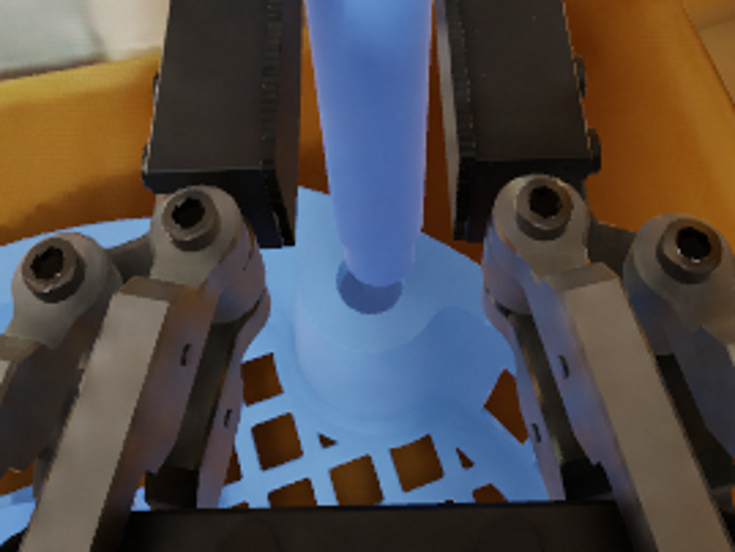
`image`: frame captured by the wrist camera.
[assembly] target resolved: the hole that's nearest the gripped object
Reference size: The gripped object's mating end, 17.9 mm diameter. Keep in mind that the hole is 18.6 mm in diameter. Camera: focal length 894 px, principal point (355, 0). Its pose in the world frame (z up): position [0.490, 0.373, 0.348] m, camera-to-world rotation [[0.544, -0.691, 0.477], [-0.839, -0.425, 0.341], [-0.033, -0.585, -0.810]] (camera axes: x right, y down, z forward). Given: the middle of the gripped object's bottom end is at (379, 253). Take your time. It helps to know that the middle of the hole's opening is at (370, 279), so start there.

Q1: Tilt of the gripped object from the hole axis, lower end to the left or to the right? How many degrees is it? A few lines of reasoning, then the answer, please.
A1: Lower end at (379, 253)
50 mm back along its center line: (375, 155)
If it were straight, that would be at (377, 169)
The difference has a component of 1.1 px to the left
At about 4.73 px/mm, that's 1.1 / 4.73 = 0.2 mm
Its top leans asin(0.2 / 50) = 0° that way
Answer: 0 deg

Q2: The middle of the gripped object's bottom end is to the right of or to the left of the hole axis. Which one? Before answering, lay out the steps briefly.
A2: Lower end at (379, 253), hole at (370, 279)
Gap along the axis ≈ 21.3 mm
Pushed straight in, it lands at (380, 281)
Its miss has a component of 10.0 px to the right
Scale that way ≈ 3.63 px/mm
Offset = 10.0 / 3.63 = 2.8 mm
Answer: Right

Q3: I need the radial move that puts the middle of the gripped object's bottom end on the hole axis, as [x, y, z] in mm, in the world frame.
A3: [-1.1, 2.6, 0.0]

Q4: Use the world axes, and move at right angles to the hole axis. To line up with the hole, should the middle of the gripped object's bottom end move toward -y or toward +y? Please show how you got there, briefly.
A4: Move to the right ≈ -2.8 mm, along [0.57, -0.82, 0.00]
Move further from the camera ≈ 0.6 mm, along [0.82, 0.57, 0.00]
y: -2.8 × -0.82 + 0.6 × 0.57 = 2.6 mm
Answer: +y

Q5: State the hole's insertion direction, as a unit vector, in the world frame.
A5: [0.00, 0.00, -1.00]

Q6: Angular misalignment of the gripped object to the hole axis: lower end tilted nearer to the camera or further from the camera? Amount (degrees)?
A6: Nearer, 4 deg

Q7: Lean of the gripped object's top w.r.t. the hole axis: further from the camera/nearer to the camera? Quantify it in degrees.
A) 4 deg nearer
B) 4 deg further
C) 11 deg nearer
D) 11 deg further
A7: B

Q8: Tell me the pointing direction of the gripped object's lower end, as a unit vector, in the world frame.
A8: [-0.05, -0.04, -1.00]
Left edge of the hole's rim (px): (336, 280)
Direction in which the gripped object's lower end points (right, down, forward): [0.04, 0.64, 0.77]
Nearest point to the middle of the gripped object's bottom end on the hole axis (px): (369, 251)
